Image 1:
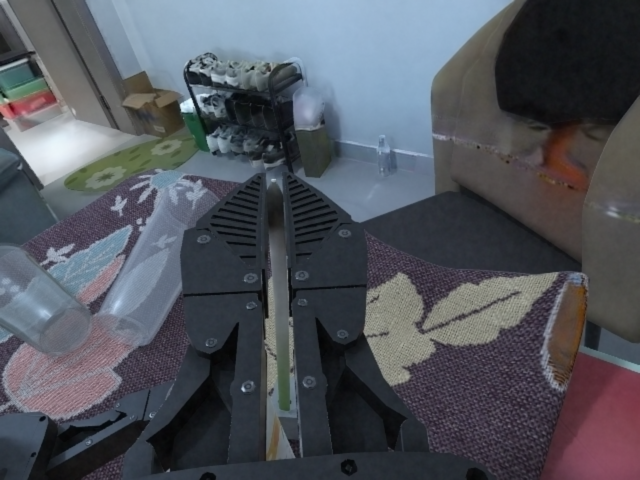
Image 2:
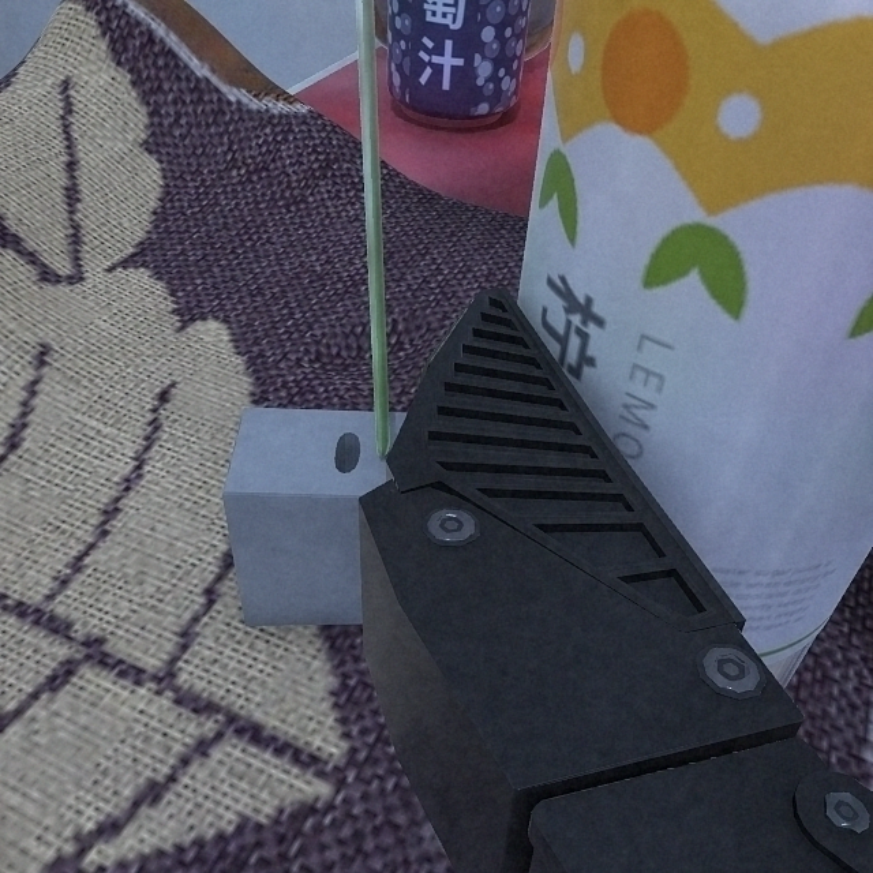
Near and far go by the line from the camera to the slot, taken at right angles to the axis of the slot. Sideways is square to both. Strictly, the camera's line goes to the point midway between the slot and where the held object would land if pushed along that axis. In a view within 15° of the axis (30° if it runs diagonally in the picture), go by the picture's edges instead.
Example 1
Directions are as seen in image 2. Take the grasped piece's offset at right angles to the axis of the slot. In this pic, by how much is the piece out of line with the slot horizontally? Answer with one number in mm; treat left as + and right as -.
-6.6 mm

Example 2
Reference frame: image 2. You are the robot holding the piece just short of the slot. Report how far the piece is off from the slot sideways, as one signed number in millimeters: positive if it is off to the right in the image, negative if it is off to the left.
+6.6 mm

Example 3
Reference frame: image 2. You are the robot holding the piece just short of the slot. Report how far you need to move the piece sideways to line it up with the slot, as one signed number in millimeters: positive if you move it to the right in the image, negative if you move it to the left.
-6.6 mm

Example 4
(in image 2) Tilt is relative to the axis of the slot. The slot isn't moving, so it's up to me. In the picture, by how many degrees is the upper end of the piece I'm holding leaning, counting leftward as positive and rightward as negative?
3°

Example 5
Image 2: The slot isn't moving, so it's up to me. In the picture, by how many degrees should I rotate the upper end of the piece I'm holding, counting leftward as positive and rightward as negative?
-3°

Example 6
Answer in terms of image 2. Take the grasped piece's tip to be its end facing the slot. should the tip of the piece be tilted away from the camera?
yes

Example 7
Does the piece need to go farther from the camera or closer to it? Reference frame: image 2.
Closer to the camera, by 1.1 mm.
